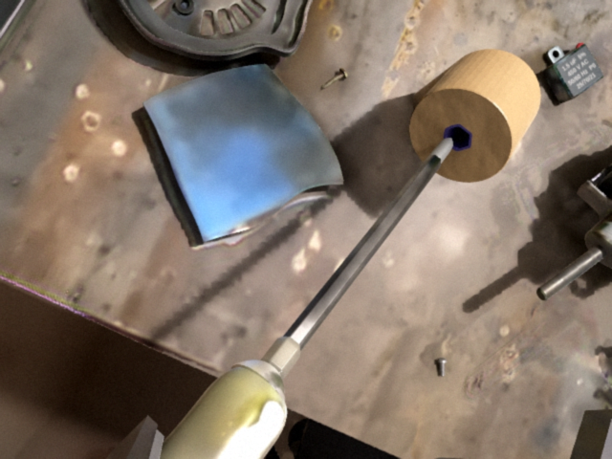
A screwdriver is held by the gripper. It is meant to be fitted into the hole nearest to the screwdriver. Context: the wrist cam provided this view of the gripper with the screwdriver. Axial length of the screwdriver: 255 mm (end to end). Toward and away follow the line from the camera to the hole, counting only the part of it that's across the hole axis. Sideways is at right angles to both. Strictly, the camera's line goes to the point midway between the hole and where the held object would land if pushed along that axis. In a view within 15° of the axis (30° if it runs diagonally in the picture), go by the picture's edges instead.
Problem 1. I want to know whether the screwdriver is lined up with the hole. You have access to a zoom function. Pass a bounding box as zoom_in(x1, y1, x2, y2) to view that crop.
zoom_in(410, 100, 510, 200)
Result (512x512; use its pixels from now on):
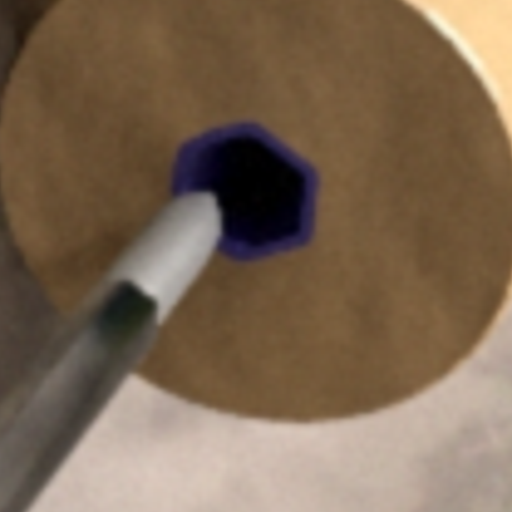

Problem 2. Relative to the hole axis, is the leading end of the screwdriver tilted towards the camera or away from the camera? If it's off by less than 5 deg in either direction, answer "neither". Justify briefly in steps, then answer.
If it were straight, the screwdriver would be seen about 36° from end-on
It's seen about 35° from end-on
Its rear end leans 36 - 35 = 1° towards the camera, so its leading end points away from the camera
Final answer: neither

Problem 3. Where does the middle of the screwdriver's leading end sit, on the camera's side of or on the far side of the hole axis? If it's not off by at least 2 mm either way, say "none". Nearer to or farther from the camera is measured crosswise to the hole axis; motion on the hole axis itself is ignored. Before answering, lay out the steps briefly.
Leading end at [209, 198], hole at [245, 193]
Gap along the axis ≈ 0.1 mm
Pushed straight in, it lands at [209, 198]
Its miss has a component of 24.8 px away from the camera
Scale that way ≈ 9.57 px/mm
Offset = 24.8 / 9.57 = 2.6 mm
Final answer: Far side

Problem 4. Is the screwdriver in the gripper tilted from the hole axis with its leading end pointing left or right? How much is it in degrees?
0 deg

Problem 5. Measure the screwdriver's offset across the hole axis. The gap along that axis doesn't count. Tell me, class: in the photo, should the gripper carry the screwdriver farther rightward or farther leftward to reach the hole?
It should carry it farther rightward.
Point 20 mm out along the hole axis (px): [158, 306]
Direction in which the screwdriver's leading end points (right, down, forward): [0.54, -0.58, 0.61]
